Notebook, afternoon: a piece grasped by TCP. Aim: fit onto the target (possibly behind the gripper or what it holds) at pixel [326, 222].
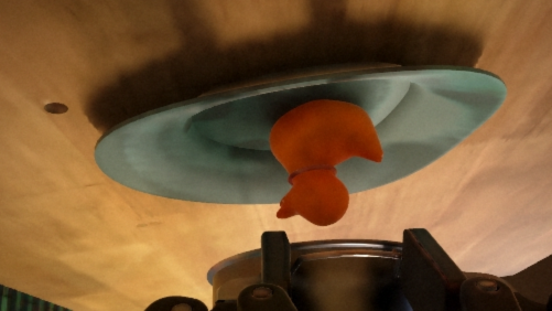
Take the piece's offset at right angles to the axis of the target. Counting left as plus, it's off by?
5 mm
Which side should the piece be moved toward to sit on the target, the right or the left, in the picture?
right
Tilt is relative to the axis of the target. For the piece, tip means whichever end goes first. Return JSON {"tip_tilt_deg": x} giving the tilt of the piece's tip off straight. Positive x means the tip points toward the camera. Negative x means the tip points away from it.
{"tip_tilt_deg": -2}
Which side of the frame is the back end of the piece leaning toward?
Left
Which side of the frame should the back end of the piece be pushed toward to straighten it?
Right
